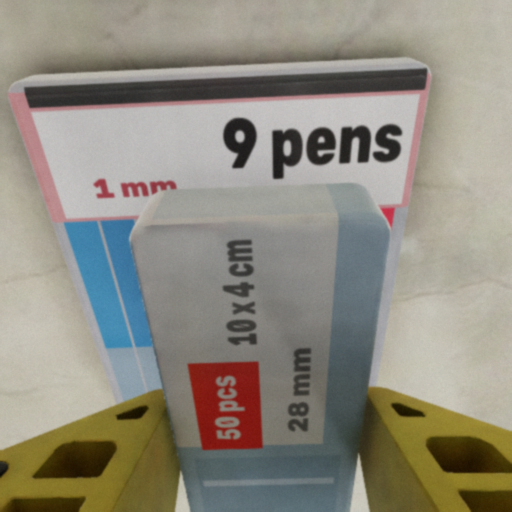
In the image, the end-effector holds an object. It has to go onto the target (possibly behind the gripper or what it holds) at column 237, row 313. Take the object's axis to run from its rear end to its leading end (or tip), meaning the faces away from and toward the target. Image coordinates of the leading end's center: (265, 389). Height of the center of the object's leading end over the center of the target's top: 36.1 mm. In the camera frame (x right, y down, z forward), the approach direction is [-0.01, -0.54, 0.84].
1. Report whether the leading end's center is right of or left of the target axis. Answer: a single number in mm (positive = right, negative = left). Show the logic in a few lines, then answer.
Leading end at (265, 389), target at (237, 313)
Gap along the axis ≈ 36.1 mm
Pushed straight on, it lands at (261, 292)
Its miss has a component of 24.5 px right
Scale that way ≈ 3.23 px/mm
Offset = 24.5 / 3.23 = 7.6 mm
So: +7.6
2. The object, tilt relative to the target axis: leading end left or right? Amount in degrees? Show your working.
Leading end at (265, 389)
10 mm back along its center line: (267, 427)
If it were straight, that would be at (267, 428)
The difference has a component of 0.5 px left
At about 4.79 px/mm, that's 0.5 / 4.79 = 0.1 mm
Its rear end leans asin(0.1 / 10) = 1° that way, so its leading end points right
So: 1° right
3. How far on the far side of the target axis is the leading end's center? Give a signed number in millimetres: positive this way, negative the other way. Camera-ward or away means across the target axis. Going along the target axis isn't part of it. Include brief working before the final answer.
Leading end at (265, 389), target at (237, 313)
Gap along the axis ≈ 36.1 mm
Pushed straight on, it lands at (261, 292)
Its miss has a component of 21.4 px towards the camera
Scale that way ≈ 2.51 px/mm
Offset = 21.4 / 2.51 = 8.5 mm
So: -8.5
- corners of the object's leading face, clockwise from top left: (144, 187), (372, 178), (335, 505), (205, 508)
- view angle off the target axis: 41°
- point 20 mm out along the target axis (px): (235, 362)
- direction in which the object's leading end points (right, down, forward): [0.00, -0.52, 0.86]
